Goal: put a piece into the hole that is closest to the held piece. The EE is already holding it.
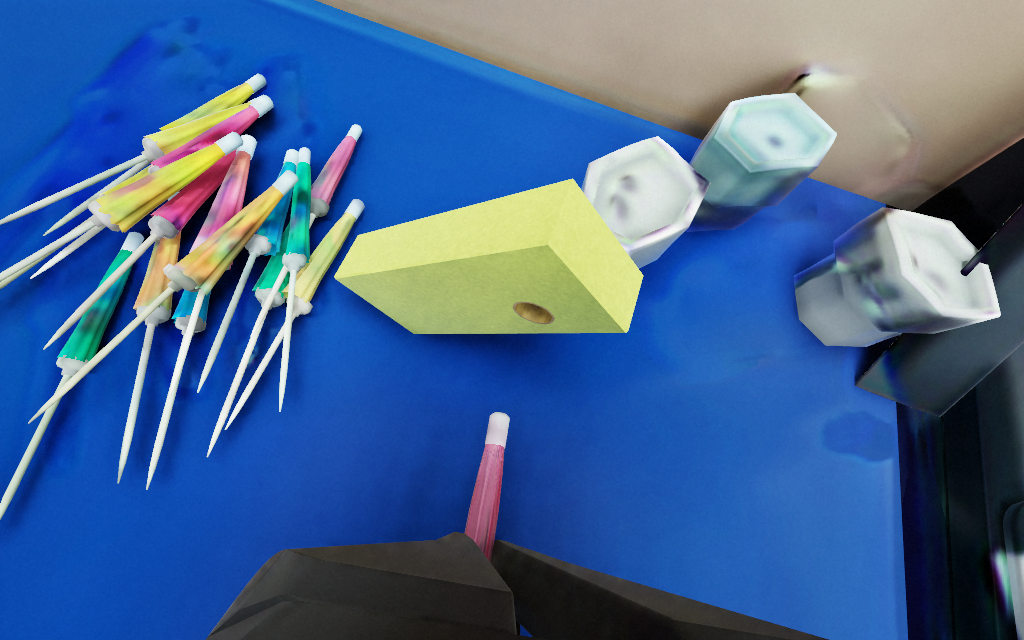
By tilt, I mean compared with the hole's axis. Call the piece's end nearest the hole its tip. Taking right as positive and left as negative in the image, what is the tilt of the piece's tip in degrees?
-9.9°

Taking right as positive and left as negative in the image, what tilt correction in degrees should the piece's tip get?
9.9°

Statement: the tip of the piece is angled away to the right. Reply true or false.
false

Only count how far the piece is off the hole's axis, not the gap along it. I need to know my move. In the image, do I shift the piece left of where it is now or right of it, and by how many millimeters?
Left of it, 1.0 mm

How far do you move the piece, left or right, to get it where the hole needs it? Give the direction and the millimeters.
1.0 mm left

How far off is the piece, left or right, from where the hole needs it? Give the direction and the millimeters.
1.0 mm right

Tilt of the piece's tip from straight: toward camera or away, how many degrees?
Away, 4.2°

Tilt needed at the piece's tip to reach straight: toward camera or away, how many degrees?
Toward, 4.2°
